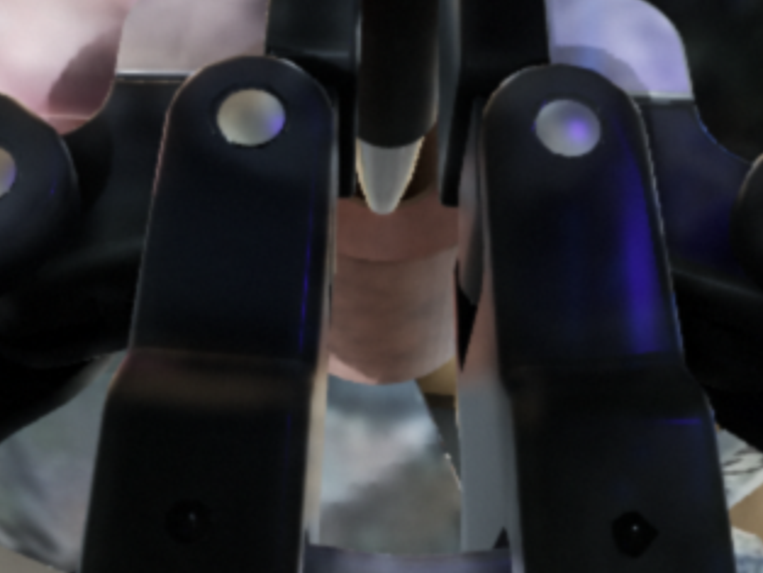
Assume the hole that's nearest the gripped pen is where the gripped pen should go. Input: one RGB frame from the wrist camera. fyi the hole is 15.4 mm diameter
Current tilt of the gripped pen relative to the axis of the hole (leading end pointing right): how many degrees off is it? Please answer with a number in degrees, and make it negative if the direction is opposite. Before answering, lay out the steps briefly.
Leading end at (382, 203)
30 mm back along its center line: (394, 36)
If it were straight, that would be at (388, 62)
The difference has a component of 5.2 px right
At about 9.07 px/mm, that's 5.2 / 9.07 = 0.6 mm
Its rear end leans asin(0.6 / 30) = 1° that way, so its leading end points left
Answer: -1

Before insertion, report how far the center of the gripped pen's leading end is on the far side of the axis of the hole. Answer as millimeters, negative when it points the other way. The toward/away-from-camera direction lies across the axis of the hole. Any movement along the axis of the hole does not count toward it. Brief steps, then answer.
Leading end at (382, 203), hole at (384, 154)
Gap along the axis ≈ 3.2 mm
Pushed straight in, it lands at (381, 215)
Its miss has a component of 60.9 px towards the camera
Scale that way ≈ 6.34 px/mm
Offset = 60.9 / 6.34 = 9.6 mm
Answer: -9.6

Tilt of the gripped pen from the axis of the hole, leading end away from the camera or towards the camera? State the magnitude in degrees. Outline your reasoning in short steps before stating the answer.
Leading end at (382, 203)
30 mm back along its center line: (394, 36)
If it were straight, that would be at (388, 62)
The difference has a component of 27.7 px away from the camera
At about 7.15 px/mm, that's 27.7 / 7.15 = 3.9 mm
Its rear end leans asin(3.9 / 30) = 7° that way, so its leading end points towards the camera
Answer: Towards, 7 degrees

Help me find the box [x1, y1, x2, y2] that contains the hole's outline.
[327, 108, 441, 203]

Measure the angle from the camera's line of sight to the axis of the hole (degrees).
33 degrees
